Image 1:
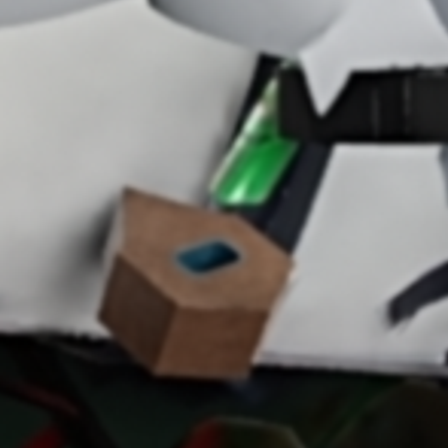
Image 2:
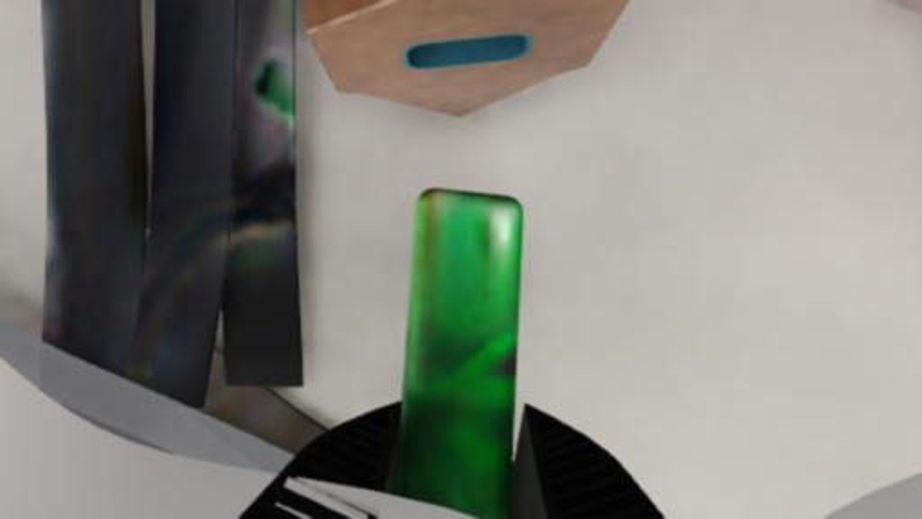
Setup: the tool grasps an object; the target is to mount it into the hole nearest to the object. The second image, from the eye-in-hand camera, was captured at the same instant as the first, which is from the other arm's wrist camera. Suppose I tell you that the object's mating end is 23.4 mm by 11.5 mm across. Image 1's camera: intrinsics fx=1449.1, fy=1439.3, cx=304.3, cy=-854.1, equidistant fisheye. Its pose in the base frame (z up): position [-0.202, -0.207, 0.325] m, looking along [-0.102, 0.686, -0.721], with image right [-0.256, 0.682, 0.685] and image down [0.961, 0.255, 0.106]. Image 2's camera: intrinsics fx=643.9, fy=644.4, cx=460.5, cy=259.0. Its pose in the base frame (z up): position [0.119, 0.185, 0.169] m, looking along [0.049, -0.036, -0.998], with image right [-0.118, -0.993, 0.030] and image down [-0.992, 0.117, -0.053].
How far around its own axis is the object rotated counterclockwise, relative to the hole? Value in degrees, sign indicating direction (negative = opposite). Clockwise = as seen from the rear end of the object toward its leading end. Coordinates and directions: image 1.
-7
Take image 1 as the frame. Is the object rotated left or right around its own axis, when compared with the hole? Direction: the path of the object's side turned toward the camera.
left
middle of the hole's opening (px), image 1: (208, 257)
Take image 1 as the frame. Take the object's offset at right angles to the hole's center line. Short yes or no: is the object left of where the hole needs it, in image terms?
No
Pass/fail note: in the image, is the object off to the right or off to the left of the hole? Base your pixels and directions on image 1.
Off to the right
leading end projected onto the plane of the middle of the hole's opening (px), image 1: (214, 255)
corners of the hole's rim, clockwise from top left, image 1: (171, 255), (221, 239), (245, 258), (195, 275)
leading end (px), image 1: (233, 198)
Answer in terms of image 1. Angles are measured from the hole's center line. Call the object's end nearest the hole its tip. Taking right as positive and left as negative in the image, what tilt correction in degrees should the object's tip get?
11°
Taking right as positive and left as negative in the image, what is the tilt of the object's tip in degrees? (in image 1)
-11°
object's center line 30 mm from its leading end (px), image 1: (268, 142)
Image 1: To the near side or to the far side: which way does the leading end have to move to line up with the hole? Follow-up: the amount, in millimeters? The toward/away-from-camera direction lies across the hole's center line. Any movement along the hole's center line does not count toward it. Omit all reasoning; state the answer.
near side, 2.5 mm
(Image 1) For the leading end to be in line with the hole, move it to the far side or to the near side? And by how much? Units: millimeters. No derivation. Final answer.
near side, 2.5 mm
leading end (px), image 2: (470, 193)
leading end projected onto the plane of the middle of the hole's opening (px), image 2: (453, 54)
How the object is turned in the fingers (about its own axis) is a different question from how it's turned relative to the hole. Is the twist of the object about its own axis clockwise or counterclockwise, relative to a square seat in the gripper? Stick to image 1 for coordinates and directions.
clockwise
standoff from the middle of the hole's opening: 30.7 mm
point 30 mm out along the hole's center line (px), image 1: (227, 202)
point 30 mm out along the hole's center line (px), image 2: (483, 189)
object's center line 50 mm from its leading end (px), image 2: (452, 433)
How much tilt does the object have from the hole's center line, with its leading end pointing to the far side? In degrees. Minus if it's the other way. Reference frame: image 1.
-6
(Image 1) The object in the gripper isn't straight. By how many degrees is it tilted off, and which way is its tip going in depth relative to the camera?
6°, tip toward the camera
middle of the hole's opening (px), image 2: (467, 52)
